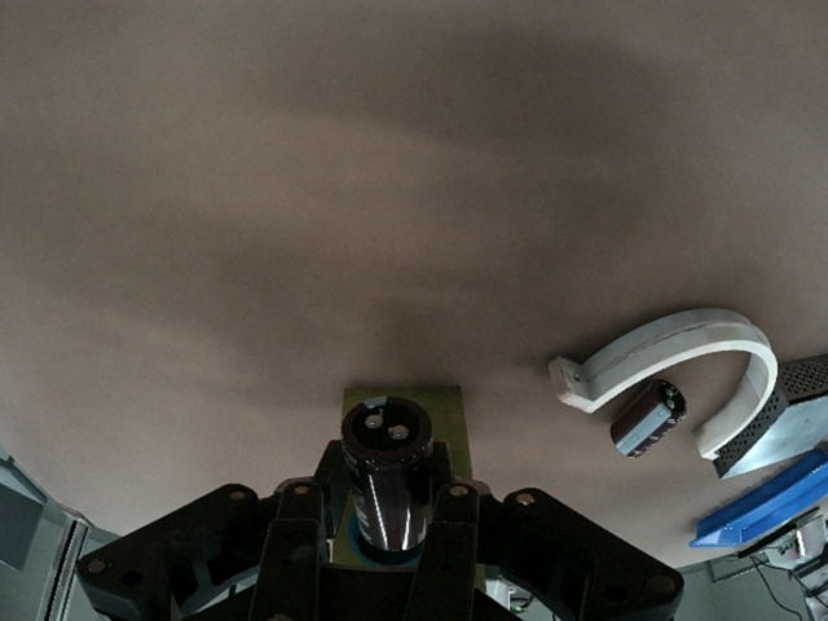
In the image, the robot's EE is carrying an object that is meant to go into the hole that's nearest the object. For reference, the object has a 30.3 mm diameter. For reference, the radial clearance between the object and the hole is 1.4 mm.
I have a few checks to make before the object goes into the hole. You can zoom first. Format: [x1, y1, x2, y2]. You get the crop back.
[290, 370, 530, 610]
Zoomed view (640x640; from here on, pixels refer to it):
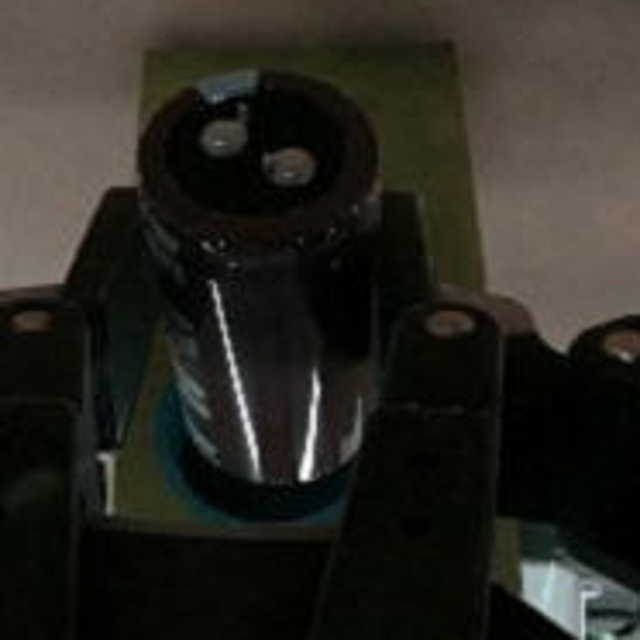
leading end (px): x=280, y=405
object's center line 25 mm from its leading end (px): x=271, y=317
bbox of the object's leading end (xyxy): [185, 330, 375, 487]
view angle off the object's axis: 31°
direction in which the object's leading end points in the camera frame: [0.02, 0.87, 0.50]
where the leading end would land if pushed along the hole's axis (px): x=281, y=411
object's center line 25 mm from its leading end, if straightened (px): x=273, y=347
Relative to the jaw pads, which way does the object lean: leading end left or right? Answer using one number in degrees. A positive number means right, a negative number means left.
0
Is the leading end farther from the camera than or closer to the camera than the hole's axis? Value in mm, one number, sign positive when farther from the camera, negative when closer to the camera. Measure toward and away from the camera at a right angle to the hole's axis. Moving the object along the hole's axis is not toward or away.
2.6
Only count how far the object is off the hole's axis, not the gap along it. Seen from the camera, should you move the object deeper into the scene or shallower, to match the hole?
Shallower
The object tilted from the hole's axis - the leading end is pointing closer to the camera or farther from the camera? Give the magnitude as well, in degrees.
12° closer
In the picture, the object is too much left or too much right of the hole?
Too much right
